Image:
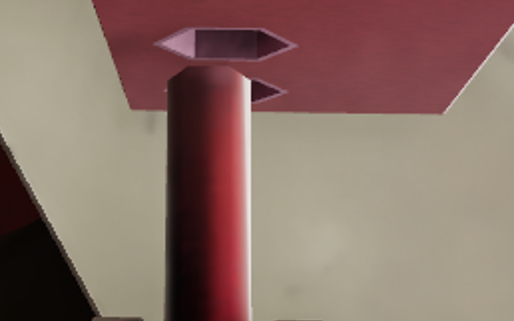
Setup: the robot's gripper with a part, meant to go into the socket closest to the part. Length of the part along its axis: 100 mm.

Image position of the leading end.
(209, 65)
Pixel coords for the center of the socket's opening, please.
(225, 44)
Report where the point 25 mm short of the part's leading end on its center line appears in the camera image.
(208, 257)
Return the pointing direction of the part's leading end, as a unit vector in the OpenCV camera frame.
[0.00, -0.96, 0.28]
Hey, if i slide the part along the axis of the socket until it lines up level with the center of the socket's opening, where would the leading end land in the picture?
(209, 44)
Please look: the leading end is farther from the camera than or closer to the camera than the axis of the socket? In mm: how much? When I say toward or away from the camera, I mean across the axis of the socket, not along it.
closer, 0.1 mm
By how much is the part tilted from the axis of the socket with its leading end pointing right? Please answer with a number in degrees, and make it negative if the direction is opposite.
-1
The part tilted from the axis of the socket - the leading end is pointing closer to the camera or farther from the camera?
farther
